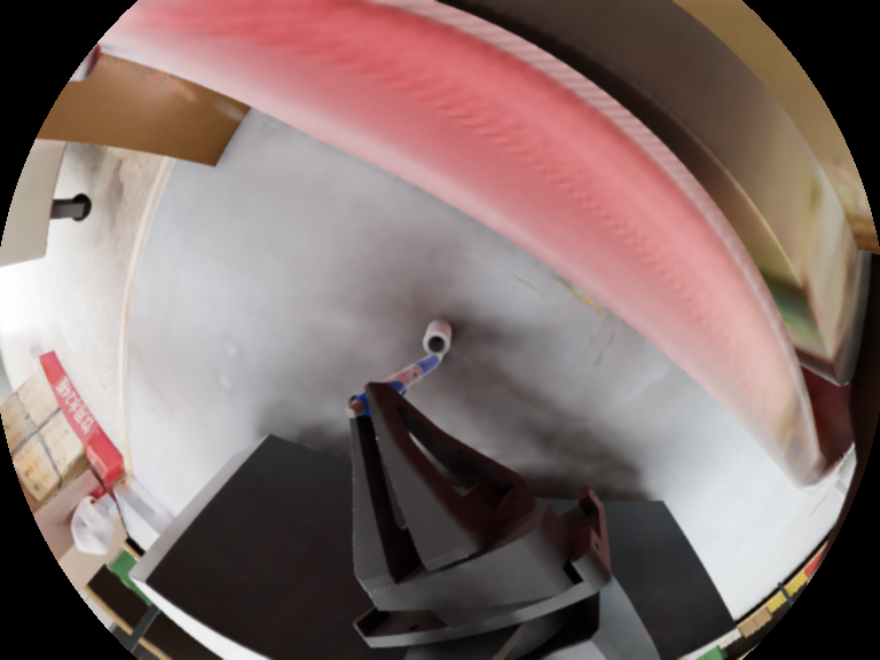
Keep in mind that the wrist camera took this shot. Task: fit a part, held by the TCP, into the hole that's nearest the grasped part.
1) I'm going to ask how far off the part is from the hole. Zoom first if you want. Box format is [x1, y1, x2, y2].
[390, 270, 510, 390]
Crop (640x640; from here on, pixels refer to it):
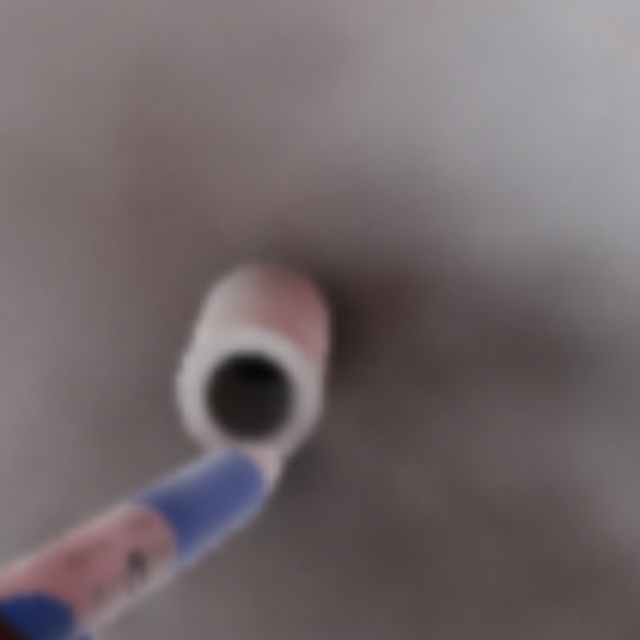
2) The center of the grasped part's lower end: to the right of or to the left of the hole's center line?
Right
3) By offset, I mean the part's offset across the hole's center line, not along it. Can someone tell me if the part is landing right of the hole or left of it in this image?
It's landing right of it.
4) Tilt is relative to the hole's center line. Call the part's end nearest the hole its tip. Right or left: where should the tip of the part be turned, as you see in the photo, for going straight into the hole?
left
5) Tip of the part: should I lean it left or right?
Left.
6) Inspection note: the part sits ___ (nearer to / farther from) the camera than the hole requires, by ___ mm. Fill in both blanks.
Farther from, 8 mm
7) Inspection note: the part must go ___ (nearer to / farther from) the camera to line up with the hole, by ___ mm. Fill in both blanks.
Nearer to, 8 mm
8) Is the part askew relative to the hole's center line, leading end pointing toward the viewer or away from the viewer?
Away
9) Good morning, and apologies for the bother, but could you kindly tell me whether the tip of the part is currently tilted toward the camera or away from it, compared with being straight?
Away
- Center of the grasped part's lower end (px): [269, 461]
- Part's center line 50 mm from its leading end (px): [166, 529]
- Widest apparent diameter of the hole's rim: 87 px
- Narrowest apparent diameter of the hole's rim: 81 px
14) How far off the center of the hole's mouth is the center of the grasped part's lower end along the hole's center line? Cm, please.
Hard to tell from this far: about 0 to 2 cm. A closer look would settle it.
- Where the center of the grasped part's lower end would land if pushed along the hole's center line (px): [270, 454]
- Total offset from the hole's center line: 1.0 cm
